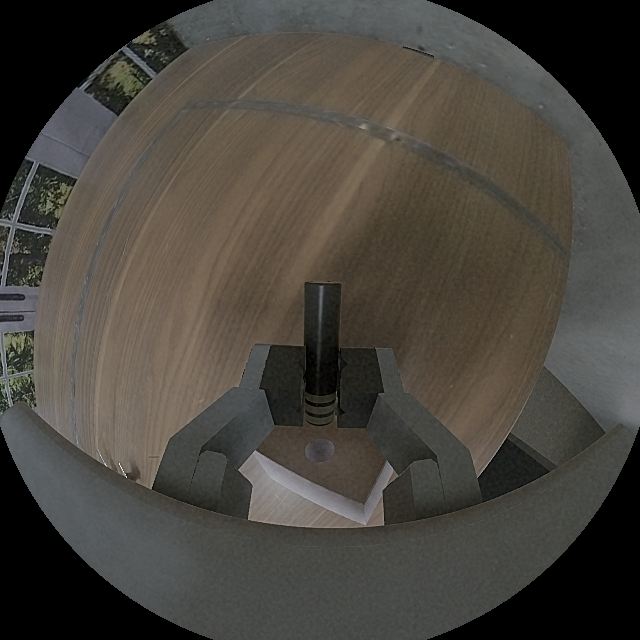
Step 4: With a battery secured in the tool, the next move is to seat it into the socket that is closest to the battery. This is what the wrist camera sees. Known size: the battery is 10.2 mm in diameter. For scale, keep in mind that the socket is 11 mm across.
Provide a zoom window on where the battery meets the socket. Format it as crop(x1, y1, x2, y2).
crop(200, 300, 390, 490)
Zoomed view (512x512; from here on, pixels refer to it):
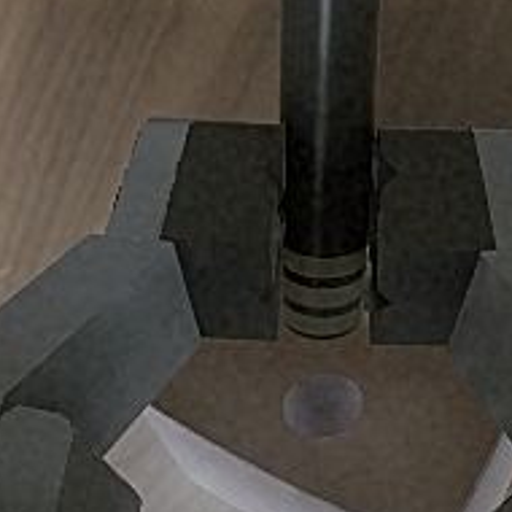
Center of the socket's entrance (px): (322, 404)
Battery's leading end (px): (320, 322)
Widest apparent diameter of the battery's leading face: 83 px
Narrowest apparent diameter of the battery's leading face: 50 px
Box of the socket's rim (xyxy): [283, 373, 362, 437]
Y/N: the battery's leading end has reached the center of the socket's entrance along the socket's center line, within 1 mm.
No
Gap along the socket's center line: 1.54 cm
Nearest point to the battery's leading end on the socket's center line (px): (300, 338)
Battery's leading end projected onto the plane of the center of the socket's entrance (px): (339, 389)
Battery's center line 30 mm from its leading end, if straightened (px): (267, 119)
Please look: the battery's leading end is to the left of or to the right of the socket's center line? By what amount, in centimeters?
Right, 0.29 cm
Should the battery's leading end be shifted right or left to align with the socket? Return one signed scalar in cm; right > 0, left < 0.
-0.29
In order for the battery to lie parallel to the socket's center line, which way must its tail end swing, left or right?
Left
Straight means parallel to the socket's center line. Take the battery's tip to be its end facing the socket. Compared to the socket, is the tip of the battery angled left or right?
Left.
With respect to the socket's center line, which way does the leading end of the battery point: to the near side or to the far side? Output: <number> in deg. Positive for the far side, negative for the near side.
-9
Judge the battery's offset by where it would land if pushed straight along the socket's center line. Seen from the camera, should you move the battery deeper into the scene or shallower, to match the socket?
Shallower
